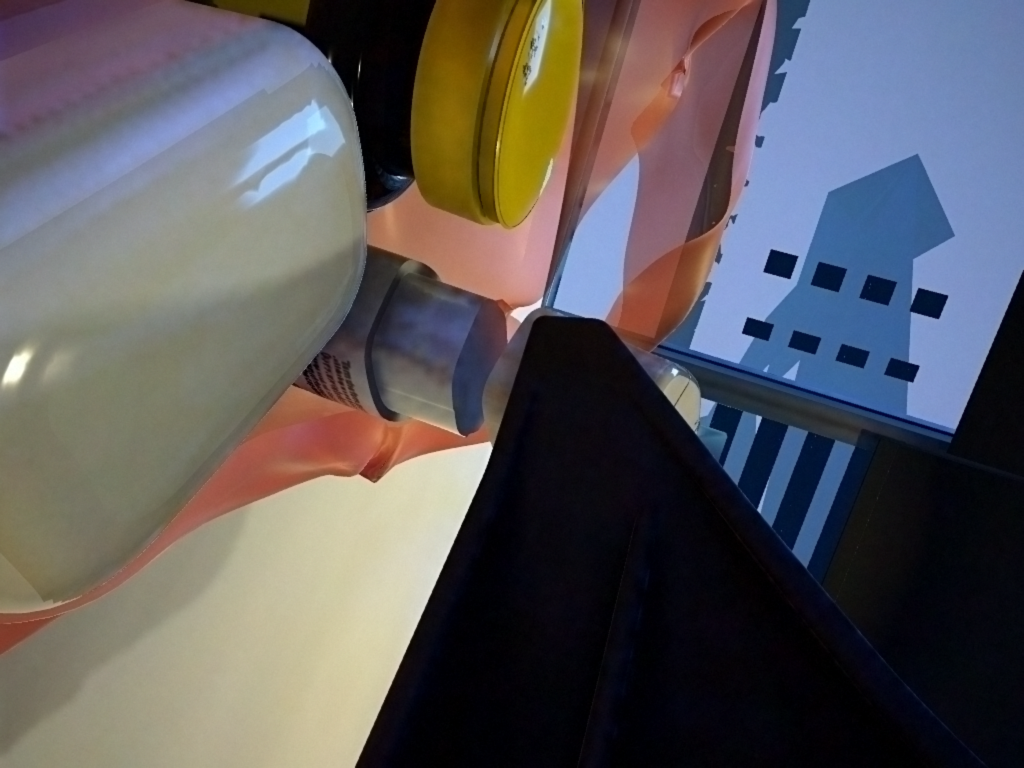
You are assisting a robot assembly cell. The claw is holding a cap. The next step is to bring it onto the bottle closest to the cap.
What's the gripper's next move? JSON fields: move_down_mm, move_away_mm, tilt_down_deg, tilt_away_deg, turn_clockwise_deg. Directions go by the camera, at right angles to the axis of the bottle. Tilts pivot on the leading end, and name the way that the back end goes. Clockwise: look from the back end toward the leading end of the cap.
{"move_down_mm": -0.6, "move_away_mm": -2.0, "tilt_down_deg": -6, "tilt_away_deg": 17, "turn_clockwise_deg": 0}
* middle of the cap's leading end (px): (542, 396)
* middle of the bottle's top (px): (482, 372)
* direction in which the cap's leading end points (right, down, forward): [-0.80, -0.39, 0.46]
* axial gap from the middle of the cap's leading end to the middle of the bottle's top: 12.5 mm
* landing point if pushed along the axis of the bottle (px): (483, 376)
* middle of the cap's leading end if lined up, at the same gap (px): (542, 392)
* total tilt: 18 degrees
